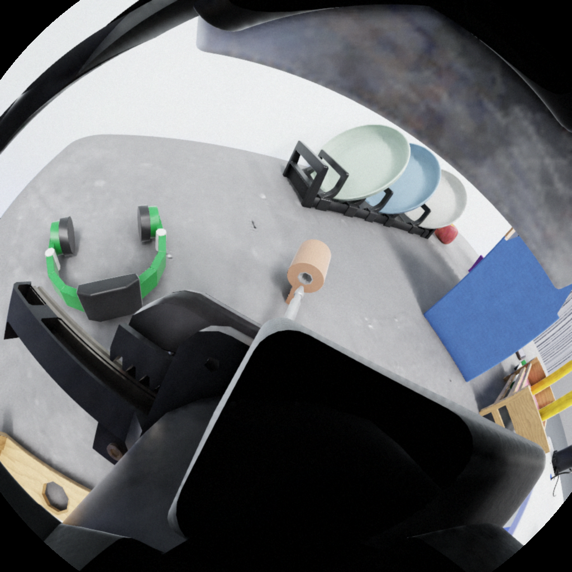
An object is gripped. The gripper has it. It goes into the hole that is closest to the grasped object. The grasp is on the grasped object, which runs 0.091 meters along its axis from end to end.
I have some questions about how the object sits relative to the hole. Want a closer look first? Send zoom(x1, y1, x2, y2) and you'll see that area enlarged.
zoom(260, 230, 360, 330)
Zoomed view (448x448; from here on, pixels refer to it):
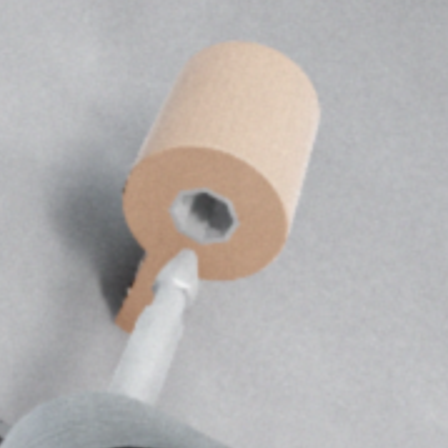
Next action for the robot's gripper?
Move the object 2.5 mm to the far side. Then slide it straight in.
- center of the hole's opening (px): (203, 216)
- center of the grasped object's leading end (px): (188, 254)
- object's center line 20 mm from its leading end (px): (157, 332)
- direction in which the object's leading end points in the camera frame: [0.30, -0.62, 0.72]
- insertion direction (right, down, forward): [0.29, -0.63, 0.73]
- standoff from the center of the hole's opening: 13.9 mm
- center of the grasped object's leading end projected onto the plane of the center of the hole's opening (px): (206, 206)
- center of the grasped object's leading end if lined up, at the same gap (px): (185, 264)
